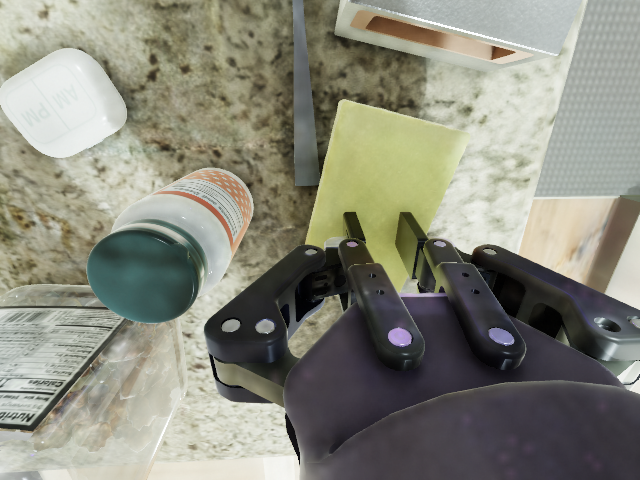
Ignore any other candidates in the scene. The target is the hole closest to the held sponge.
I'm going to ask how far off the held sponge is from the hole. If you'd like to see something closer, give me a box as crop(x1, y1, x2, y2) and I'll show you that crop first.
crop(230, 0, 580, 350)
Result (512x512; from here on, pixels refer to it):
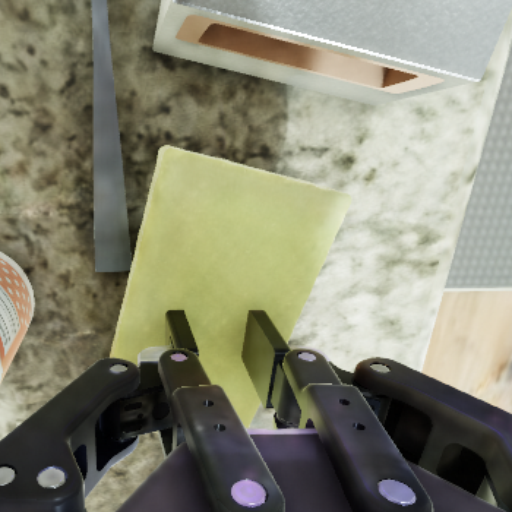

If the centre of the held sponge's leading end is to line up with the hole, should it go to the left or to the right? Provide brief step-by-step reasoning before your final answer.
Leading end at [256, 168], hole at [305, 58]
Gap along the axis ≈ 35.5 mm
Pushed straight in, it lands at [288, 51]
Its miss has a component of 17.9 px to the left
Scale that way ≈ 3.13 px/mm
Offset = 17.9 / 3.13 = 5.7 mm
=> right

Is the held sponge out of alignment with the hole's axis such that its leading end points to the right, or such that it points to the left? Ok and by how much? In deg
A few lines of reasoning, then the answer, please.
Leading end at [256, 168]
50 mm back along its center line: [211, 297]
If it were straight, that would be at [218, 302]
The difference has a component of 8.2 px to the left
At about 2.53 px/mm, that's 8.2 / 2.53 = 3.2 mm
Its back end leans asin(3.2 / 50) = 4° that way, so its leading end points to the right
=> right, 4°

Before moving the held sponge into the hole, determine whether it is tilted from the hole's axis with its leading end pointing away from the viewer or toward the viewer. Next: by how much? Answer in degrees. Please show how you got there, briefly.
If it were straight, the held sponge would be seen about 87° from end-on
It's seen about 92° from end-on
Its back end leans 92 - 87 = 5° away from the viewer, so its leading end points toward the viewer
=> toward, 5°

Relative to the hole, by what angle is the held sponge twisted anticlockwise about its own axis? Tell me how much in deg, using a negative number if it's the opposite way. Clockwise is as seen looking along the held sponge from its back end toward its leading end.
1

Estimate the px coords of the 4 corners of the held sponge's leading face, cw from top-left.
[162, 142], [331, 187], [356, 195], [166, 146]

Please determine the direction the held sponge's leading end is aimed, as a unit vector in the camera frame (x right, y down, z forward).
[0.23, -0.86, -0.46]
